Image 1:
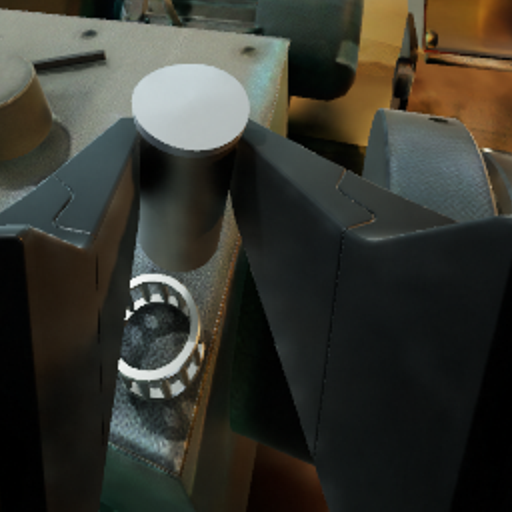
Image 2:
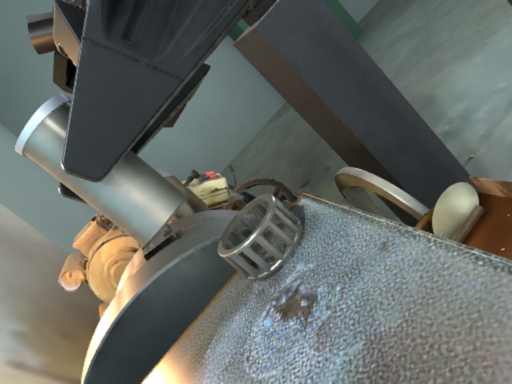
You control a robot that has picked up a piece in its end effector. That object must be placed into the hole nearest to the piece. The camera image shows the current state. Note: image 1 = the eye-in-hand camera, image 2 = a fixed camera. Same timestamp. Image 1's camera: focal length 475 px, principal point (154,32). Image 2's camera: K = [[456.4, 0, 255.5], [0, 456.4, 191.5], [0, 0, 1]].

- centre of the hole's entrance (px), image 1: (149,322)
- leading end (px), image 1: (178,232)
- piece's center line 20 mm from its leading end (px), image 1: (182,183)
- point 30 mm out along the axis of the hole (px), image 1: (127,258)
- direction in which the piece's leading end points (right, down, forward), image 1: [-0.02, 0.79, 0.61]
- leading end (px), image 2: (166,221)
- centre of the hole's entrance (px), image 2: (244,223)
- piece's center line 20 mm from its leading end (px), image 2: (113,179)
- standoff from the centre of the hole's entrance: 18 mm
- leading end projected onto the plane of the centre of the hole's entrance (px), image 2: (209,257)
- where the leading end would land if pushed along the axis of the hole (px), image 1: (186,269)
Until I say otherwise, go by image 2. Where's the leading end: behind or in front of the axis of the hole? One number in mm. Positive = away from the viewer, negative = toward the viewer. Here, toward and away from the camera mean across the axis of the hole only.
5
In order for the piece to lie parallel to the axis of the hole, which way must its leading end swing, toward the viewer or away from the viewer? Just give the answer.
away
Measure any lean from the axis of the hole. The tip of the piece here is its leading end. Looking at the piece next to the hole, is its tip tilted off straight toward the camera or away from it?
Its tip is tilted off toward the camera.
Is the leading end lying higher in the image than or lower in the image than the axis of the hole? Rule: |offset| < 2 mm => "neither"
lower
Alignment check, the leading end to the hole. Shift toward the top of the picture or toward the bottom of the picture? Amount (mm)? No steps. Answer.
15 mm up
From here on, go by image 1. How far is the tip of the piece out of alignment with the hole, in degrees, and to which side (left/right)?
9 degrees, left
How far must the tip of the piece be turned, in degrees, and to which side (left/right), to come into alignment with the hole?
9 degrees, right
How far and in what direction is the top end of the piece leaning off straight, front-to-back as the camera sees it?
4° toward the camera
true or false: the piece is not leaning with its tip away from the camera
false
